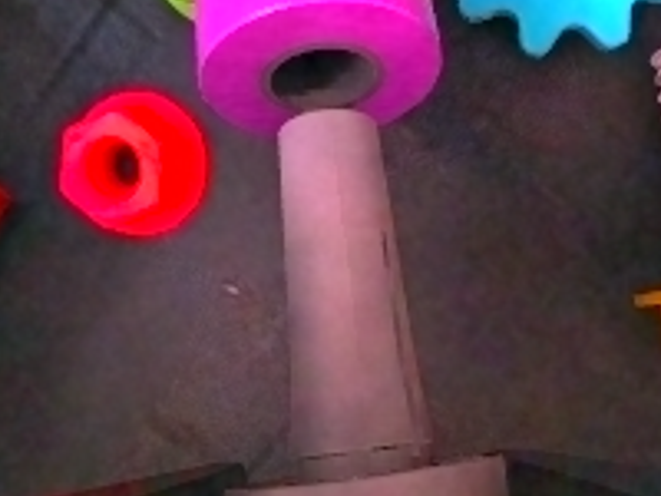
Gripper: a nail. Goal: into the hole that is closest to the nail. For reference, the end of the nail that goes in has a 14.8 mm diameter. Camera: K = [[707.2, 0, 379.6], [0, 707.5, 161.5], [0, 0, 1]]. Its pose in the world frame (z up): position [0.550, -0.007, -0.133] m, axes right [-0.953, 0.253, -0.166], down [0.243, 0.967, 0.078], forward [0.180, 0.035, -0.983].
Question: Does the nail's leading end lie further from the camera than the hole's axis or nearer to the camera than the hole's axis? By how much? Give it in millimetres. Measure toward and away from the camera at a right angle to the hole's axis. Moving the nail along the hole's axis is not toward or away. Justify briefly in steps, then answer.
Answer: Leading end at (327, 129), hole at (323, 80)
Gap along the axis ≈ 7.2 mm
Pushed straight in, it lands at (322, 87)
Its miss has a component of 7.0 px further from the camera
Scale that way ≈ 3.78 px/mm
Offset = 7.0 / 3.78 = 1.9 mm
Answer: Further, 1.9 mm

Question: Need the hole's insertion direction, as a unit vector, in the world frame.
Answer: [0.00, -0.87, -0.49]

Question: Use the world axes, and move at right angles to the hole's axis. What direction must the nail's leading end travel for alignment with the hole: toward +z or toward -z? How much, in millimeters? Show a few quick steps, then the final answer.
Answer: Move to the right ≈ 0.2 mm, along [-0.96, 0.13, -0.24]
Move further from the camera ≈ -1.8 mm, along [0.27, 0.47, -0.84]
z: 0.2 × -0.24 + -1.8 × -0.84 = 1.5 mm
Answer: +z, 1.5 mm

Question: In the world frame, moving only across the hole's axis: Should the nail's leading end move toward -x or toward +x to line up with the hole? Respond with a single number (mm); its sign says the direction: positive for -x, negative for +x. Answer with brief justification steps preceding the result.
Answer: Move to the right ≈ 0.2 mm, along [-0.96, 0.13, -0.24]
Move further from the camera ≈ -1.8 mm, along [0.27, 0.47, -0.84]
x: 0.2 × -0.96 + -1.8 × 0.27 = -0.7 mm
Answer: 0.7

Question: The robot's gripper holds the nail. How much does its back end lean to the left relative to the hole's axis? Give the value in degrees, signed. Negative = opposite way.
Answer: 1

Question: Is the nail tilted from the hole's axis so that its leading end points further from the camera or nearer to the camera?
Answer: Nearer

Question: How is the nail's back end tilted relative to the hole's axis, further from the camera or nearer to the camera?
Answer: Further

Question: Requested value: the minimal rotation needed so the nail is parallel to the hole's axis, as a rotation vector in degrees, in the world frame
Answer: [5, -1, 2]

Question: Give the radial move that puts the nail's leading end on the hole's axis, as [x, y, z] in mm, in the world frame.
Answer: [-0.7, -0.8, 1.5]
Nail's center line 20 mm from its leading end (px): (342, 265)
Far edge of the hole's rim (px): (326, 107)
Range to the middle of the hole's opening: 10.4 cm
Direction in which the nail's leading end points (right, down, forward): [-0.12, -0.92, 0.37]
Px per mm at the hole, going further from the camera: 3.8
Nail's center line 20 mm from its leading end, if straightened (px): (344, 261)
